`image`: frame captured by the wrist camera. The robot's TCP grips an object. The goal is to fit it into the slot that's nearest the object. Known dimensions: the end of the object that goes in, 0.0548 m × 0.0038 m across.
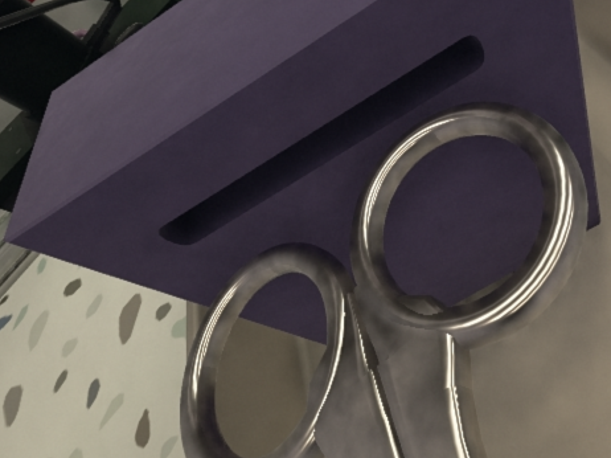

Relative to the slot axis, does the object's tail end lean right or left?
right

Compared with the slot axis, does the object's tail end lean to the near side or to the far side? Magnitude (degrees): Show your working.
Leading end at (329,201)
20 mm back along its center line: (371,329)
If it were straight, that would be at (369,341)
The difference has a component of 9.5 px to the near side
At about 3.57 px/mm, that's 9.5 / 3.57 = 2.7 mm
Its tail end leans asin(2.7 / 20) = 8° that way, so its leading end points to the far side
Answer: near side, 8°

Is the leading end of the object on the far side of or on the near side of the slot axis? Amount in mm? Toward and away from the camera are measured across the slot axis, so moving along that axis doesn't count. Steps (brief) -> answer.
Leading end at (329,201), slot at (317,149)
Gap along the axis ≈ 10.6 mm
Pushed straight in, it lands at (314,149)
Its miss has a component of 1.0 px to the near side
Scale that way ≈ 4.73 px/mm
Offset = 1.0 / 4.73 = 0.2 mm
Answer: near side, 0.2 mm

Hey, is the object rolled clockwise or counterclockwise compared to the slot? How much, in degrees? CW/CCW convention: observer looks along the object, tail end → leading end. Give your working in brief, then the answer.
Across its leading end, its midline runs from (226,285) to (442,108)
Matched to the slot, that would run from (214,279) to (449,119)
So it's rolled about 7° counterclockwise
Answer: counterclockwise, 7°
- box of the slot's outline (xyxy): [151, 29, 488, 248]
